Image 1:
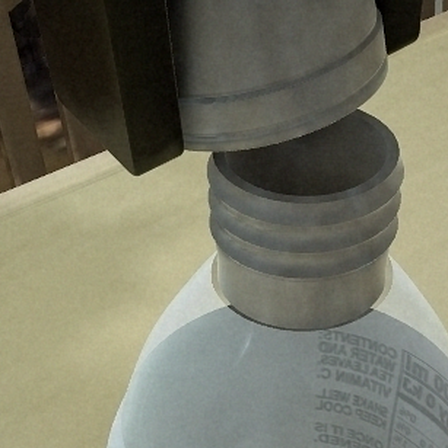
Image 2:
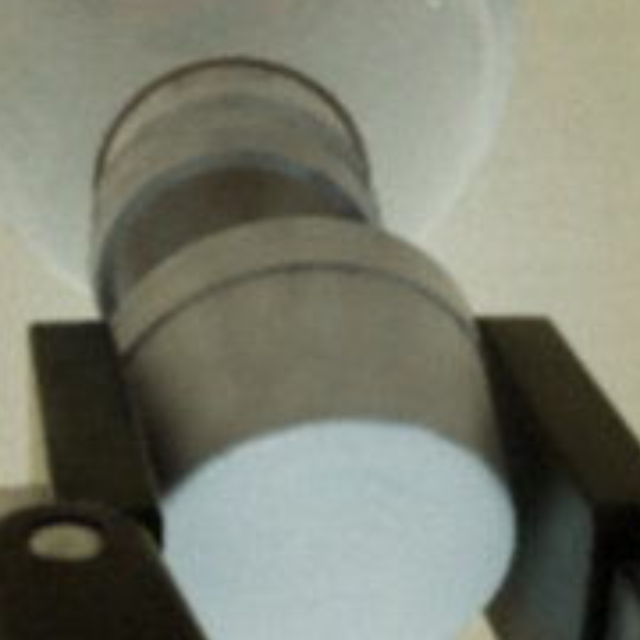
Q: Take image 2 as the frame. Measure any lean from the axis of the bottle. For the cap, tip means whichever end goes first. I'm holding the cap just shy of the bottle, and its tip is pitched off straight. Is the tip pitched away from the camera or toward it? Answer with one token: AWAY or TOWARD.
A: TOWARD
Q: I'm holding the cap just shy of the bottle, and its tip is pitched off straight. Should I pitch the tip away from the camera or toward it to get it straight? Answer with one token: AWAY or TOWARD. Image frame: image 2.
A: AWAY
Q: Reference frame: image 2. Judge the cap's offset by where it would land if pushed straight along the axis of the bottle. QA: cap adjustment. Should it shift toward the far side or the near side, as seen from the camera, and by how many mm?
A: Near side, 5.1 mm
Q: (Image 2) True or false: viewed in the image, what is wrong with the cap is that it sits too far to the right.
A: True
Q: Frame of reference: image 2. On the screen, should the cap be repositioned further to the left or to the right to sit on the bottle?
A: It should be repositioned further to the left.
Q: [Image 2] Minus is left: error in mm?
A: 3.1 mm
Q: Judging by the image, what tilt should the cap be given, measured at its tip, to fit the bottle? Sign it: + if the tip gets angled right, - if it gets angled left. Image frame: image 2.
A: 4°
